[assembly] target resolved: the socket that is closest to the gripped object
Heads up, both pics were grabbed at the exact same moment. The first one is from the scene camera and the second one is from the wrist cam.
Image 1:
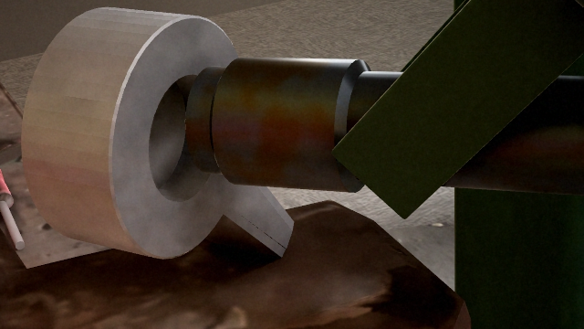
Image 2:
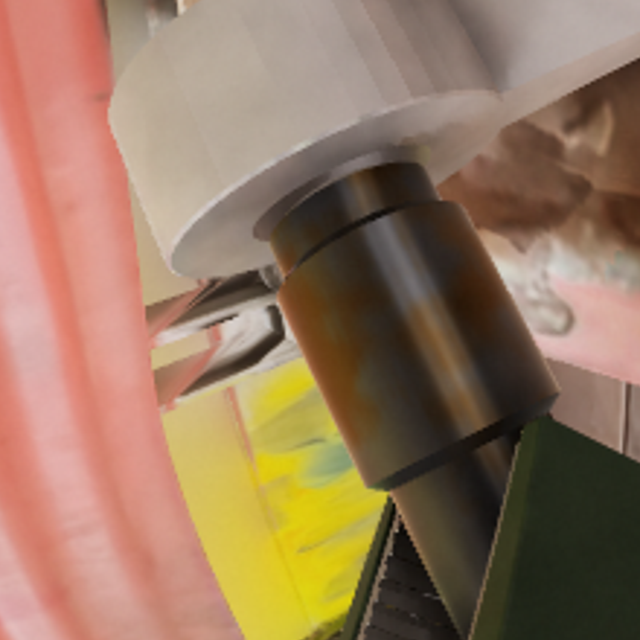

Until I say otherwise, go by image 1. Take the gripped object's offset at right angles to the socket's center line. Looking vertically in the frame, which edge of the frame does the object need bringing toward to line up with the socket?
The bottom edge
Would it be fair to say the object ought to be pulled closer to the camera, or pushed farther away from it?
pulled
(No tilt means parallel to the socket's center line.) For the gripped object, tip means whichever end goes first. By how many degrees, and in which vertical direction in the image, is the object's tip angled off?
6° down
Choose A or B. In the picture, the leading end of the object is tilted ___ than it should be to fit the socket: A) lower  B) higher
A
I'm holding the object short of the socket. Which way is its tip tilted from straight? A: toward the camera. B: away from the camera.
A
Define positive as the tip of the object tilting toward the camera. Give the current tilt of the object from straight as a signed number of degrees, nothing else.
4
